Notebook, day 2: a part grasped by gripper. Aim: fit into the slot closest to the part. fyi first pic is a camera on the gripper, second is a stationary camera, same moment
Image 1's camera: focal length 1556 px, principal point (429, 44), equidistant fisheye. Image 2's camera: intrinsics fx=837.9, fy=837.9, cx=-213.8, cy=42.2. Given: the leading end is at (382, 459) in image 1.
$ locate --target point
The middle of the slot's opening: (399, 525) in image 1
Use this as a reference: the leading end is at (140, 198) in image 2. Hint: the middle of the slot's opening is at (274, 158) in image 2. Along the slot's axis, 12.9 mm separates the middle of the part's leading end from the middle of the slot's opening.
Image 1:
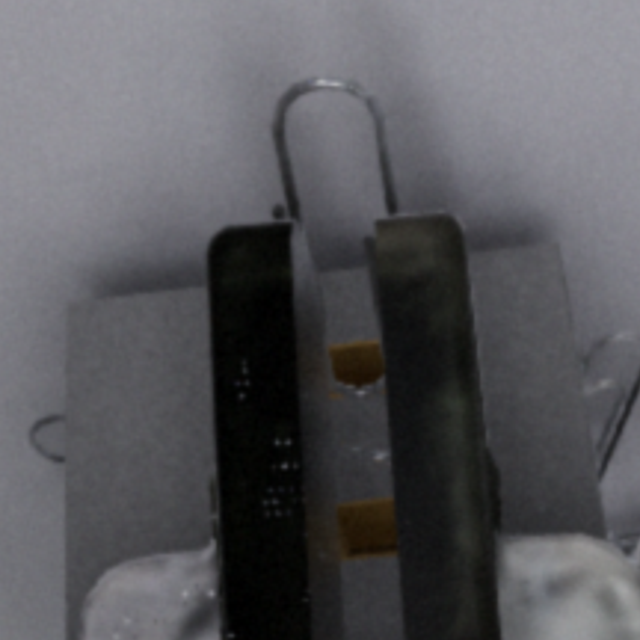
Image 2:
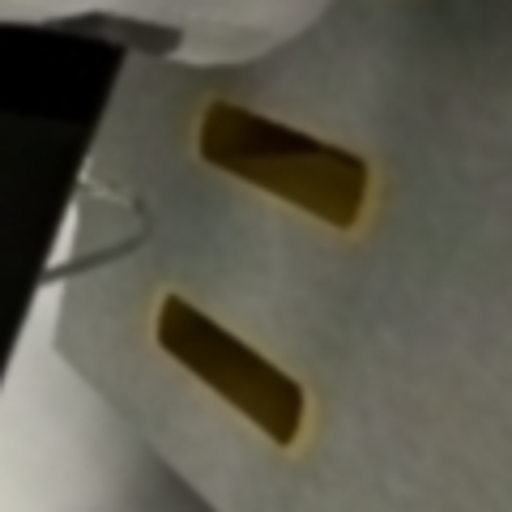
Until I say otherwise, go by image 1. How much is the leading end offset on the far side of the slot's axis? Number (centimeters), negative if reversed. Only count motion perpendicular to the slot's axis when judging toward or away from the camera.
0.3

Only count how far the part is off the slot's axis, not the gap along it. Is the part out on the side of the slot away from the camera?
Yes

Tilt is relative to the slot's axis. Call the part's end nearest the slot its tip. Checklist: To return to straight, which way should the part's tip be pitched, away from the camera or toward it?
The tip should be pitched 15° away from the camera.

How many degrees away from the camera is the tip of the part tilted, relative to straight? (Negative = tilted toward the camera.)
-15°
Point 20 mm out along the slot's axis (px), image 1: (378, 458)
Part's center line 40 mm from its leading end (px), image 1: (328, 164)
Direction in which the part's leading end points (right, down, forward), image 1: [0.09, 0.78, 0.62]
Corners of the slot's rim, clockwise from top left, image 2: (209, 94), (373, 161), (352, 235), (195, 155)
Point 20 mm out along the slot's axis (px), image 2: (67, 168)
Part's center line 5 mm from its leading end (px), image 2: (84, 217)
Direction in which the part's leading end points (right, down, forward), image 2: [0.94, -0.24, 0.23]
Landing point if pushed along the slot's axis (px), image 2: (268, 190)
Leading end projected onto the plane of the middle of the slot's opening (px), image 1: (395, 502)

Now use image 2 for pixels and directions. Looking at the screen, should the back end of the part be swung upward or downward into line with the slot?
upward

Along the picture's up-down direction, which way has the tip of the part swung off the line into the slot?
Upward
